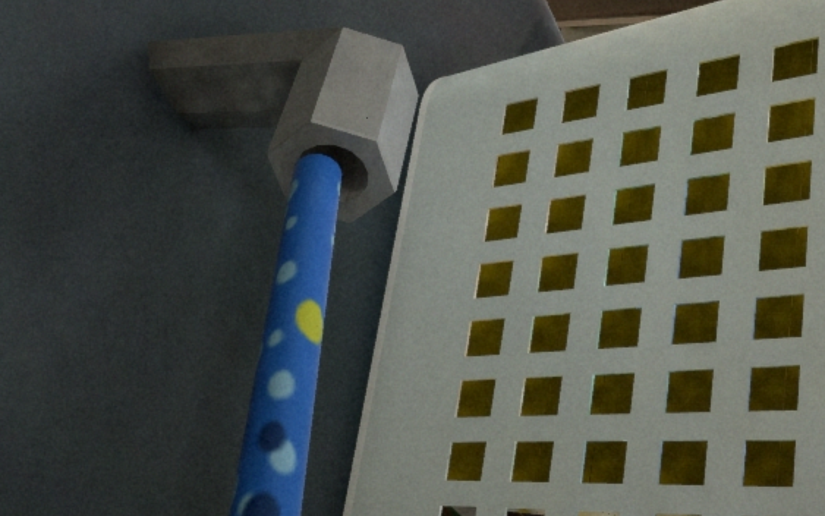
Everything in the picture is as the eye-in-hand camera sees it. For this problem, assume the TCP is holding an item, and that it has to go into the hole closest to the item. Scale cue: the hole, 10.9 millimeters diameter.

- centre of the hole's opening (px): (331, 174)
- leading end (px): (317, 174)
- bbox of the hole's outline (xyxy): [294, 144, 368, 202]
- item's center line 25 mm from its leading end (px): (300, 281)
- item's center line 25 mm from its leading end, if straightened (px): (277, 298)
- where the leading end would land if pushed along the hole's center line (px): (321, 162)
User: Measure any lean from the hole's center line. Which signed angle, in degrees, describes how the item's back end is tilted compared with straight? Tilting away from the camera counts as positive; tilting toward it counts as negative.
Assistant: -8°
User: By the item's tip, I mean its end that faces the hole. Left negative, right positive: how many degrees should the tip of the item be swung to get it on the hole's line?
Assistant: 5°
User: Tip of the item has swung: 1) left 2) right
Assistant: 1
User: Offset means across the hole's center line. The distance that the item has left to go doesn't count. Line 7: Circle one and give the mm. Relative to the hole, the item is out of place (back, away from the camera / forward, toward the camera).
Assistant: Forward, toward the camera, 2 mm
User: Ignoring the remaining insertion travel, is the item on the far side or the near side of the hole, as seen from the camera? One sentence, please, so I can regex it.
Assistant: It is on the near side.
